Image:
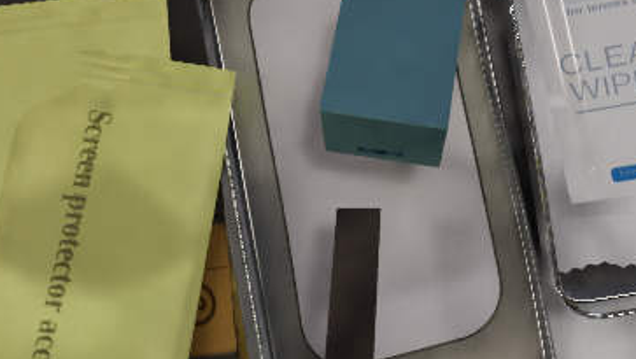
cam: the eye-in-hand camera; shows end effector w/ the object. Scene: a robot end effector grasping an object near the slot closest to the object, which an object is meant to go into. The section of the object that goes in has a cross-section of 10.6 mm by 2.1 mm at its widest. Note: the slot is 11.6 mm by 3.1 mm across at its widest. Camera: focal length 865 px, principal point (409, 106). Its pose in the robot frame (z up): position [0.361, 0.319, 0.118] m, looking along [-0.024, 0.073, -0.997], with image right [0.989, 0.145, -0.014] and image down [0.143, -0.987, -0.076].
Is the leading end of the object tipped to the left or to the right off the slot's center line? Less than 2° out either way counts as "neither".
Left

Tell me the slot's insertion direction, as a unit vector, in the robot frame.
[0.00, 0.94, -0.33]

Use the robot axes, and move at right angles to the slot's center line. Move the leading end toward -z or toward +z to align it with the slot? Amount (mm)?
-z, 6 mm

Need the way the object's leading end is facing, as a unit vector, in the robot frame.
[-0.11, 0.94, -0.33]

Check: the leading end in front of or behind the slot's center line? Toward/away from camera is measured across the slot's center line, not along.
In front

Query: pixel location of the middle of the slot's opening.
(380, 152)

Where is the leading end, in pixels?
(358, 208)

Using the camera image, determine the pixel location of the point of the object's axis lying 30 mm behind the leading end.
(351, 337)

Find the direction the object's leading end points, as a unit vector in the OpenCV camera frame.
[0.03, -0.91, 0.40]

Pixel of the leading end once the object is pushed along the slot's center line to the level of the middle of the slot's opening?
(370, 142)

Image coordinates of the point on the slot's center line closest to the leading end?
(370, 216)

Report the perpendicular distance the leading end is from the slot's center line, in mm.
6 mm
